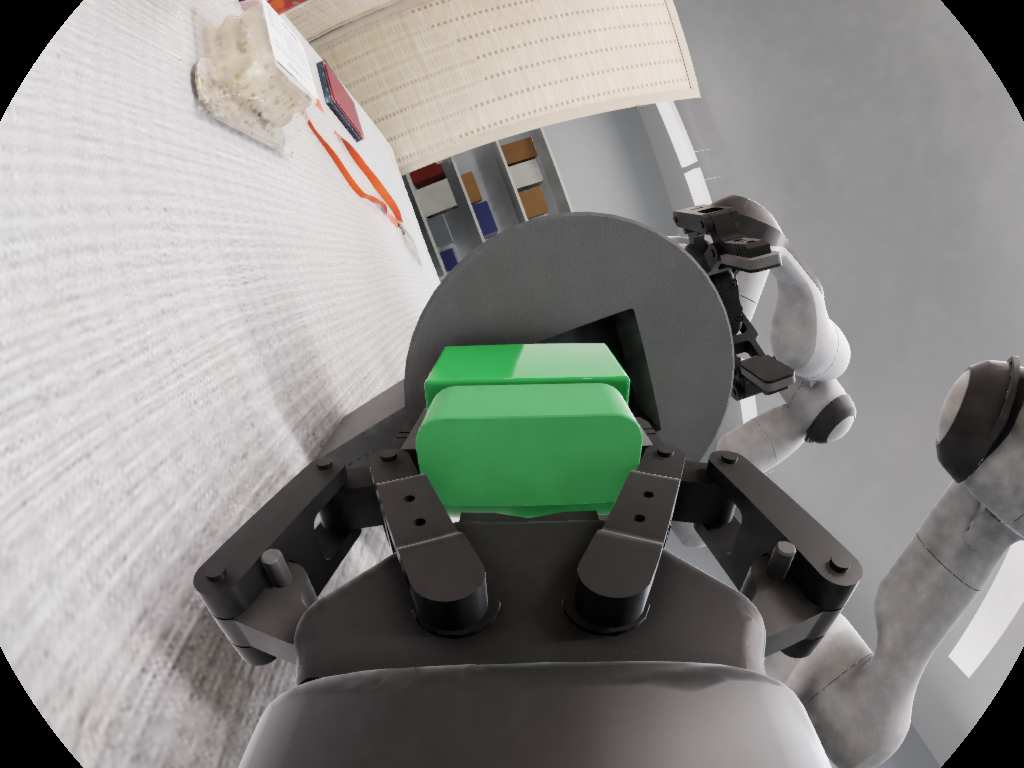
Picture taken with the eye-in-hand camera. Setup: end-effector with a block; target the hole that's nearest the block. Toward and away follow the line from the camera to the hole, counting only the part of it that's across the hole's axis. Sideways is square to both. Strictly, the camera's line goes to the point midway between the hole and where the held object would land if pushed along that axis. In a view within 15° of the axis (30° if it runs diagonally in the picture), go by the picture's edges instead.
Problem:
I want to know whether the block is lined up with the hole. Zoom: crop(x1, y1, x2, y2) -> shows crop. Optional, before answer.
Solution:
crop(240, 120, 780, 660)
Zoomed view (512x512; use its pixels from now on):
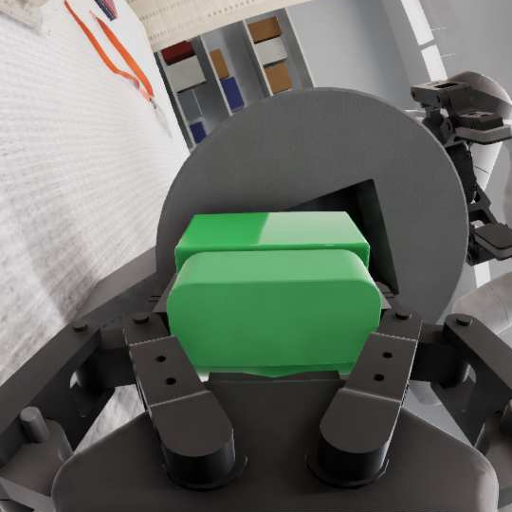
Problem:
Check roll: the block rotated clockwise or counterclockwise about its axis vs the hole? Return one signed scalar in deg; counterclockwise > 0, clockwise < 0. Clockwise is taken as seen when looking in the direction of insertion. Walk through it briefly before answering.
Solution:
Across its leading end, its midline runs from (199, 284) to (343, 281)
Matched to the hole, that would run from (205, 303) to (341, 260)
So it's rolled about 18° clockwise
=> -18
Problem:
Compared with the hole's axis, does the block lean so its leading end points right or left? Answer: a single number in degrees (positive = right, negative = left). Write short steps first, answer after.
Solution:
Leading end at (271, 283)
50 mm back along its center line: (274, 353)
If it were straight, that would be at (291, 347)
The difference has a component of 17.7 px left
At about 3.14 px/mm, that's 17.7 / 3.14 = 5.6 mm
Its tail end leans asin(5.6 / 50) = 6° that way, so its leading end points right
=> 6
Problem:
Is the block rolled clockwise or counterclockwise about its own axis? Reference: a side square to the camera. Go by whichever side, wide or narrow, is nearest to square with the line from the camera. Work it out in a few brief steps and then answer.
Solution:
Across its leading end, its midline runs from (199, 284) to (343, 281)
Square to the camera, that would run from (199, 285) to (344, 279)
So it's rolled about 2° clockwise
=> clockwise
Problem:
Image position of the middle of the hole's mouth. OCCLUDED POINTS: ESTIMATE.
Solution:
(328, 262)
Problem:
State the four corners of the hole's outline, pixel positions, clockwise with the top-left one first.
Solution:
(241, 225), (372, 177), (399, 293), (285, 338)
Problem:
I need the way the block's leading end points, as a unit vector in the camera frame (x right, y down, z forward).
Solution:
[0.01, -0.37, 0.93]
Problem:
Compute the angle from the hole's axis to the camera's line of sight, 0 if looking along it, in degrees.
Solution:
27
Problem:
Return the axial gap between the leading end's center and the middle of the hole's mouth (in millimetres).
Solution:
15.2
